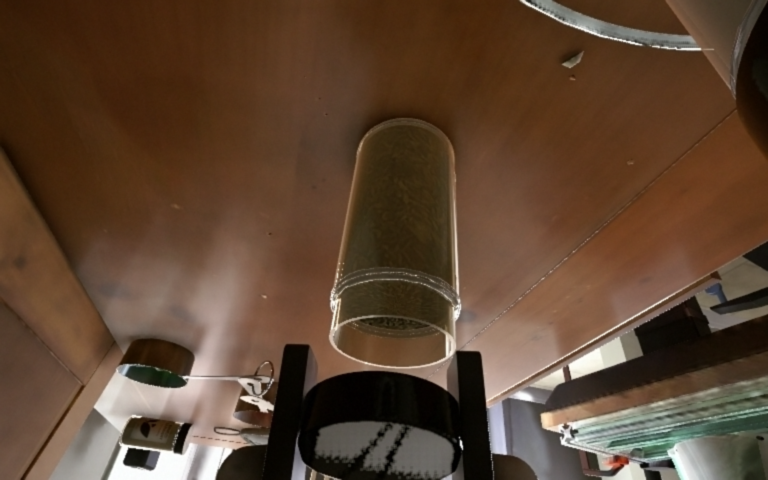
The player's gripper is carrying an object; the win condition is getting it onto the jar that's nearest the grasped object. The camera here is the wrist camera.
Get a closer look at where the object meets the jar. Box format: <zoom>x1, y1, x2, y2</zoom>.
<zoom>290, 210, 560, 480</zoom>
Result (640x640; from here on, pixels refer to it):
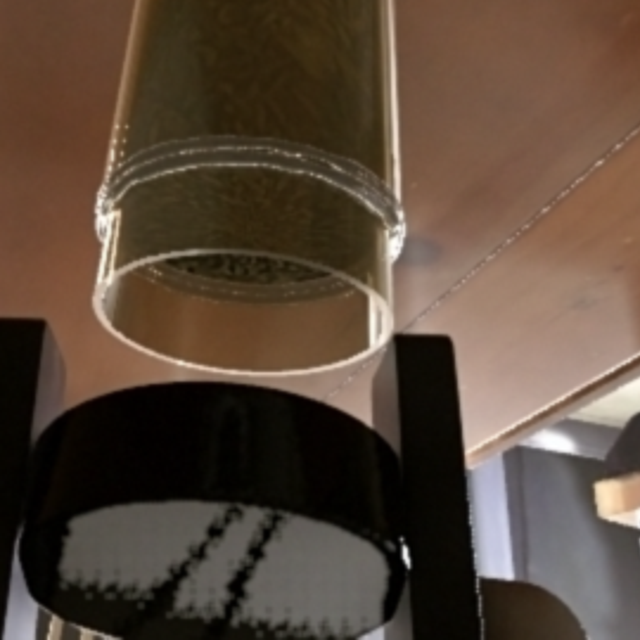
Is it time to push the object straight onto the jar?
Not yet. Swing the object's rear end 11° further from the camera, pivoting on its leading end. Move the object 1.6 mm to the right and 1.8 mm nearer to the camera. Then push it straight on.
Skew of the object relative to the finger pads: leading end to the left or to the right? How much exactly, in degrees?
Right, 2°
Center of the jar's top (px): (241, 319)
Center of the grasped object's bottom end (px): (217, 479)
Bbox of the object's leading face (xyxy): [31, 379, 404, 557]
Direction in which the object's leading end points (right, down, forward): [0.05, -0.66, 0.75]
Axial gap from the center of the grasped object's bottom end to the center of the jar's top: 19.8 mm
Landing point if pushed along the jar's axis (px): (229, 323)
